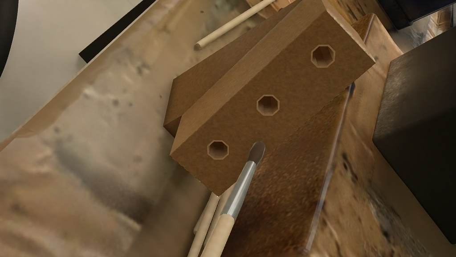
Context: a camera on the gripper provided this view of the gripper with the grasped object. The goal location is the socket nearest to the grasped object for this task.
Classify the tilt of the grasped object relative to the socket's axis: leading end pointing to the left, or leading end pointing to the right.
right
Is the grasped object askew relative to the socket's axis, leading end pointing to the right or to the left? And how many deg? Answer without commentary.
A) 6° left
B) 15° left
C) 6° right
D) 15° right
D
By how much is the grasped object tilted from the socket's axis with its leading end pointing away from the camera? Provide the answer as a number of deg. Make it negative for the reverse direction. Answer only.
-7
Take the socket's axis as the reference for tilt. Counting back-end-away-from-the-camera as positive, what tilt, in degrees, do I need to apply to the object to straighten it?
-7 degrees
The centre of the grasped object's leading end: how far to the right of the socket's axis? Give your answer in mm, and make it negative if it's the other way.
-3.5
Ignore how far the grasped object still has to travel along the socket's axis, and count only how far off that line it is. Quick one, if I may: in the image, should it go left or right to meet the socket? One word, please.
right
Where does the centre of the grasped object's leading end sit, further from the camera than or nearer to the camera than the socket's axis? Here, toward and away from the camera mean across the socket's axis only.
further
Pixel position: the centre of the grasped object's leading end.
[261, 141]
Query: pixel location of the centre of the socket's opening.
[268, 105]
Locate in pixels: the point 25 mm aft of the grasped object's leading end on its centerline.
[247, 174]
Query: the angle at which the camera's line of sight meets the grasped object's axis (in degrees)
37
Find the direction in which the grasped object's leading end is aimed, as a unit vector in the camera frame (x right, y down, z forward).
[0.29, -0.53, 0.79]
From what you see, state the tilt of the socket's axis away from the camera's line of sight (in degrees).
23
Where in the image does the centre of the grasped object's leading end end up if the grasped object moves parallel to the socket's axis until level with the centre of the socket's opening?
[261, 109]
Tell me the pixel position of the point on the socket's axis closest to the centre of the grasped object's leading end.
[269, 137]
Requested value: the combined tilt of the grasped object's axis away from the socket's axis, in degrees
16
